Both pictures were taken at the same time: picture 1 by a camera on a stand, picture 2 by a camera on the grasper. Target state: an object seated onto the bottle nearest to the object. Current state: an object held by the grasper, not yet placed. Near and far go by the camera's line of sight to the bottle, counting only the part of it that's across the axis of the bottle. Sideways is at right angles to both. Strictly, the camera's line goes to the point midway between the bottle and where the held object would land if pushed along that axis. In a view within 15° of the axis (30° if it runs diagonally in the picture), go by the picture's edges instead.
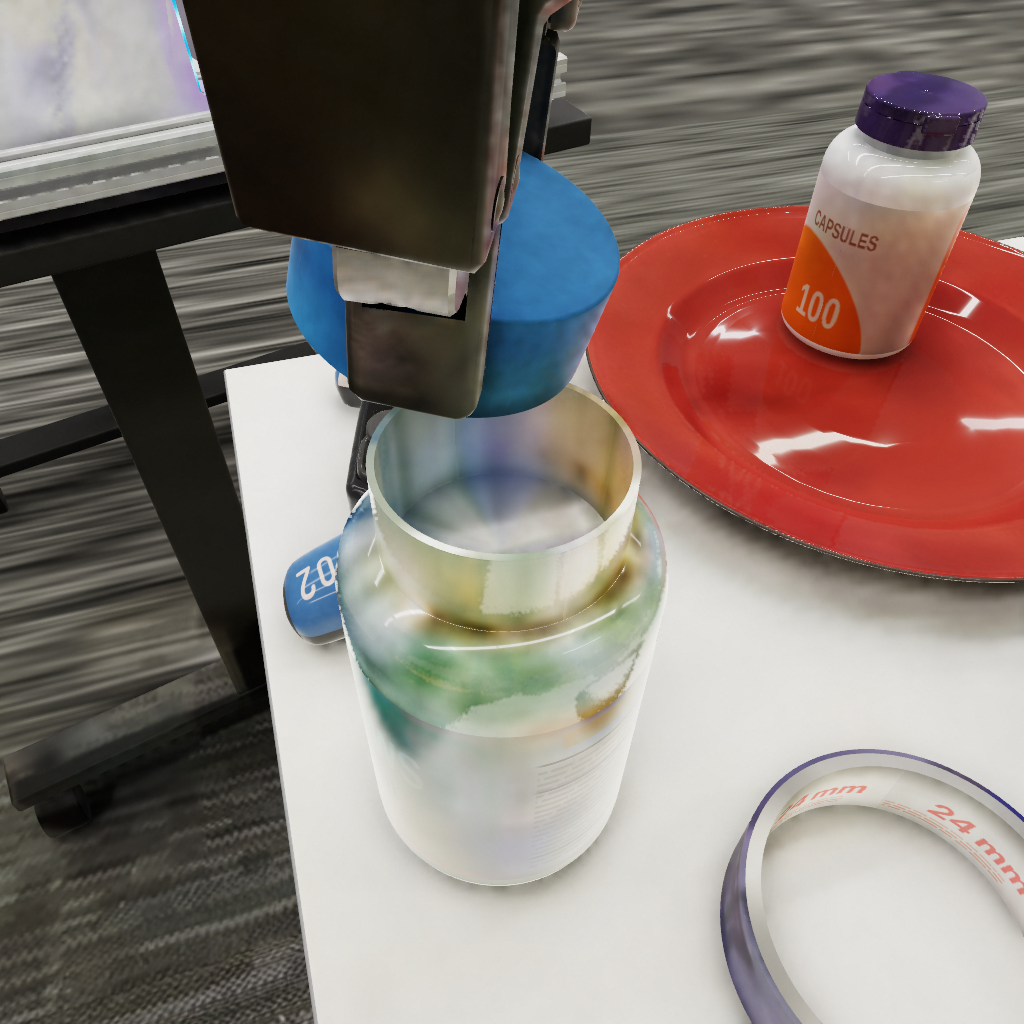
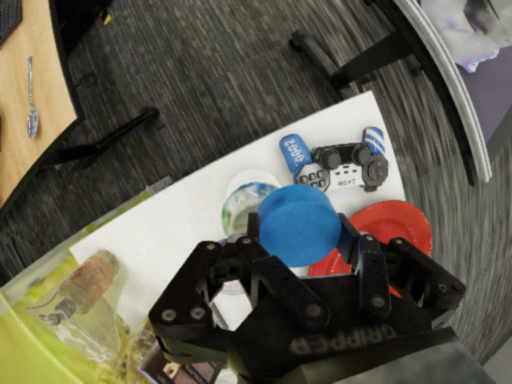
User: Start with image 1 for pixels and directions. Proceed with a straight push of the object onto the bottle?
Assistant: Not yet. Swing the object's back end 15° left and 5° farther from the camera, pivoting on its leading end. Shift the object 11.8 mm right and 27.4 mm closer to the camera. Then slide it straight on.
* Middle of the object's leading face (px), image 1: [440, 308]
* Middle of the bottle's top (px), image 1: [503, 455]
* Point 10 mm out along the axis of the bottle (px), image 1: [504, 414]
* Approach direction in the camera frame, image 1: [-0.02, 0.68, 0.73]
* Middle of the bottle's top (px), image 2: [260, 233]
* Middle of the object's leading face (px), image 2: [294, 219]
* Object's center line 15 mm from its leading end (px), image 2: [298, 232]
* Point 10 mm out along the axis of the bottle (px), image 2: [261, 238]
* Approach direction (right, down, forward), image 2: [-0.05, -0.24, 0.97]
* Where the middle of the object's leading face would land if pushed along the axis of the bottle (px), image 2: [291, 213]
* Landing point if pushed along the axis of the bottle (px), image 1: [443, 367]
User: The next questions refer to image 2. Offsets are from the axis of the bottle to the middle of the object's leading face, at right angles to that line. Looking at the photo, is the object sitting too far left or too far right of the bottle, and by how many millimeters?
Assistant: Too far right, 28.9 mm
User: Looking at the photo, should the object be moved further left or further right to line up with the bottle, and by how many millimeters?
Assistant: Further left, 28.9 mm
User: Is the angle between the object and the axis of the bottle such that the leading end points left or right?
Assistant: Right
